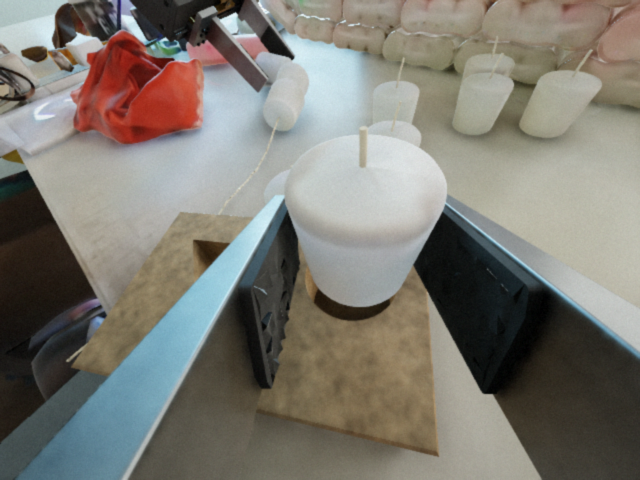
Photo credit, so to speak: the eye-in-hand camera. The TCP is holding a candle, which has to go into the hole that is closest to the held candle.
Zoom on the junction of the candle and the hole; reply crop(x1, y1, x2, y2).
crop(170, 70, 510, 410)
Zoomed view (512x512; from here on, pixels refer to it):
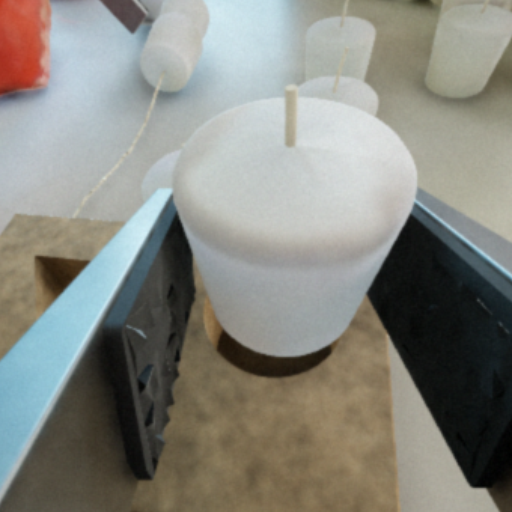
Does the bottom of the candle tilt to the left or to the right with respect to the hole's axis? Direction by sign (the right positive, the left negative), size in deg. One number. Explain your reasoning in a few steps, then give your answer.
Bottom at [281, 292]
50 mm back along its center line: [293, 91]
If it were straight, that would be at [286, 94]
The difference has a component of 7.8 px to the right
At about 7.68 px/mm, that's 7.8 / 7.68 = 1.0 mm
Its upper end leans asin(1.0 / 50) = 1° that way, so its bottom points to the left
=> -1
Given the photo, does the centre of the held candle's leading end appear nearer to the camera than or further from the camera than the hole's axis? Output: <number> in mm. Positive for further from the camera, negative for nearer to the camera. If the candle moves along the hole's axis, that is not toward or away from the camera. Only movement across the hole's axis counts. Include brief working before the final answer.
Bottom at [281, 292], hole at [272, 308]
Gap along the axis ≈ 13.2 mm
Pushed straight in, it lands at [280, 318]
Its miss has a component of 10.0 px nearer to the camera
Scale that way ≈ 3.3 px/mm
Offset = 10.0 / 3.3 = 3.0 mm
=> -3.0
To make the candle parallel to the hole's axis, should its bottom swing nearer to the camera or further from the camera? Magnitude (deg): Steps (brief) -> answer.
If it were straight, the candle would be seen about 31° from end-on
It's seen about 32° from end-on
Its upper end leans 32 - 31 = 1° further from the camera, so its bottom points nearer to the camera
=> Further, 1°
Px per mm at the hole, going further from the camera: 3.2
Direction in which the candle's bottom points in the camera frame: [0.08, 0.61, 0.79]
